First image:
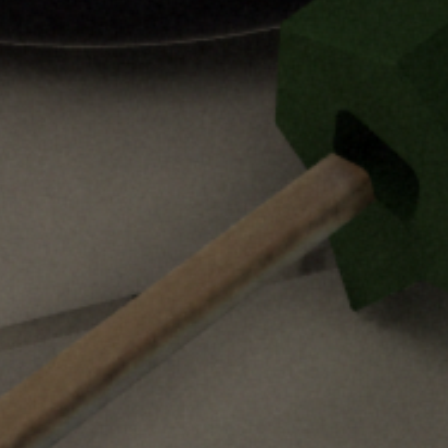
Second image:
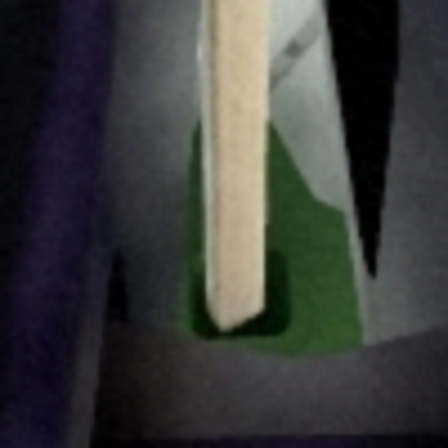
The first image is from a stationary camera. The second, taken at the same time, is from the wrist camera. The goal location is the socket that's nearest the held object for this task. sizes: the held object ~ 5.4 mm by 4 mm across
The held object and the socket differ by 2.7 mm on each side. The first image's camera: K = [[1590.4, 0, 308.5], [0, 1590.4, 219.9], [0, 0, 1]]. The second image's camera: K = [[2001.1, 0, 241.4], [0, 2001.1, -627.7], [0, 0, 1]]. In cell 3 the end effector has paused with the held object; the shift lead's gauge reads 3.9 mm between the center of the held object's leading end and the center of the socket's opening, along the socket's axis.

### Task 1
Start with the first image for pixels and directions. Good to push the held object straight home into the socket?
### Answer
Not yet. Twist the held object 26° clockwise, as seen from its tail end. Move the held object 3.0 mm away from the viewer. Then push it straight in.
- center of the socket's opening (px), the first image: (375, 166)
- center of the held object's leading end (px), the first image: (352, 177)
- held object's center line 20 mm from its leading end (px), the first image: (180, 306)
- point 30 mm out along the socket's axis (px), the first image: (122, 363)
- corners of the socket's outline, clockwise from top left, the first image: (338, 100), (422, 176), (411, 230), (331, 157)
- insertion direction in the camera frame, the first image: [0.73, -0.57, 0.38]
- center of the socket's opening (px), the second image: (240, 293)
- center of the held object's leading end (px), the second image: (234, 304)
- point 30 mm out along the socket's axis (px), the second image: (239, 144)
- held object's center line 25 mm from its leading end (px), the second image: (234, 188)
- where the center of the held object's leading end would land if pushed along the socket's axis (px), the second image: (235, 322)
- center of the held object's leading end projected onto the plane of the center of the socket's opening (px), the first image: (383, 153)
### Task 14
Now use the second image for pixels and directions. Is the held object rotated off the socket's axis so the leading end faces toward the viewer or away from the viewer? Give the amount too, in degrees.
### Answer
2° away
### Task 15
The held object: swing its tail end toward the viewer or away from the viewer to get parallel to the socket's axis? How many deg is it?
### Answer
2° away
